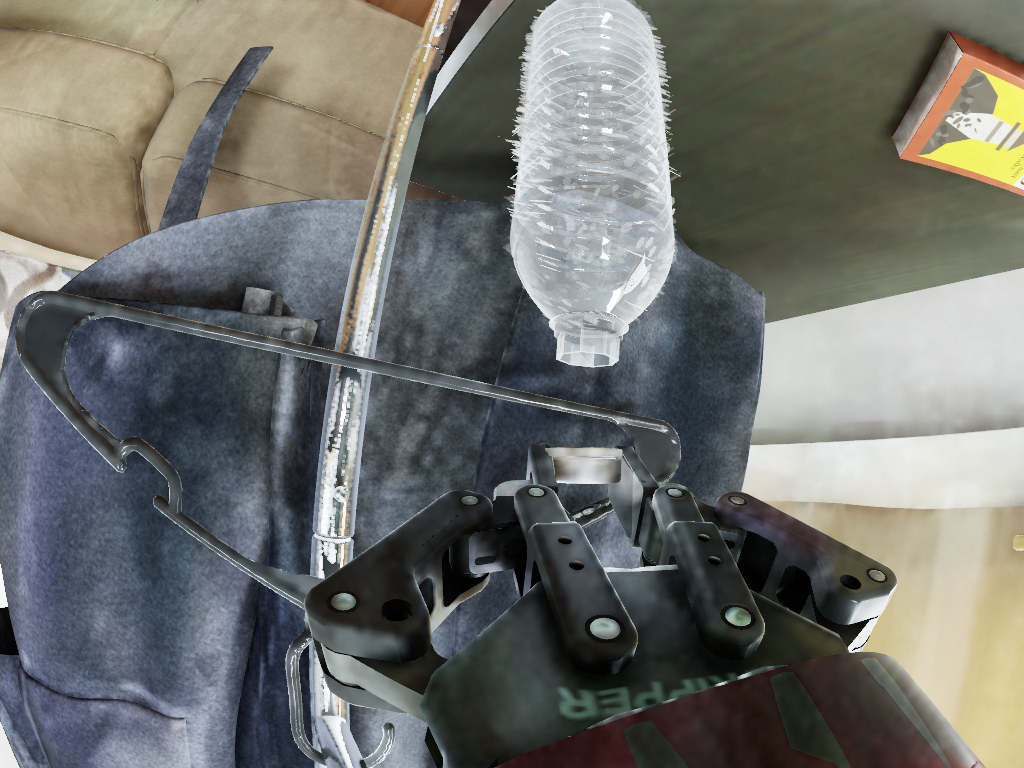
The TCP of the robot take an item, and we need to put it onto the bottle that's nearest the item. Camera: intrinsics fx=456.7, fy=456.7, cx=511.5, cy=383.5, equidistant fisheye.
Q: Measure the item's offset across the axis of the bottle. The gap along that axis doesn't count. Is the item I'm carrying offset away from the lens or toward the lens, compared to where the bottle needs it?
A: It's offset away from the lens.
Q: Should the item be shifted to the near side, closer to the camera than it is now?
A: Yes
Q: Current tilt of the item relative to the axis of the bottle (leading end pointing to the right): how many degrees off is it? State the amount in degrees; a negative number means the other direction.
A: -4
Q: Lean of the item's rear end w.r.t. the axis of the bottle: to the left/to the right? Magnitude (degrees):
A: 4° right
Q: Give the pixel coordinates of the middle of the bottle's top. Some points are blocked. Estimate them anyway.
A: (587, 359)
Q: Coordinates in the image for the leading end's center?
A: (582, 449)
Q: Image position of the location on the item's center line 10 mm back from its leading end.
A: (582, 477)
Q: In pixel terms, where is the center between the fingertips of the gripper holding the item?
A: (578, 468)
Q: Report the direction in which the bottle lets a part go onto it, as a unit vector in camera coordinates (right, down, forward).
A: [0.09, -0.98, 0.18]
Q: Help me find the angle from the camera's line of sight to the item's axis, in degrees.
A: 87
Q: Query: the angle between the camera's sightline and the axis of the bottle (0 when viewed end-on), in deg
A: 76
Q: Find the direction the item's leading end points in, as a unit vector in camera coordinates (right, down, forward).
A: [0.03, -0.98, 0.19]
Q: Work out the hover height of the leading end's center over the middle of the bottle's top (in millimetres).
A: 32.1
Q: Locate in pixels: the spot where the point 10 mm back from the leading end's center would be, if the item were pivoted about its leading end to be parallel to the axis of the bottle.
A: (580, 477)
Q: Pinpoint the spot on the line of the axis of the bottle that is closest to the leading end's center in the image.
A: (581, 448)
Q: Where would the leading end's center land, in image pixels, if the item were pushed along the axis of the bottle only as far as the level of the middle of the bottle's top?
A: (588, 362)
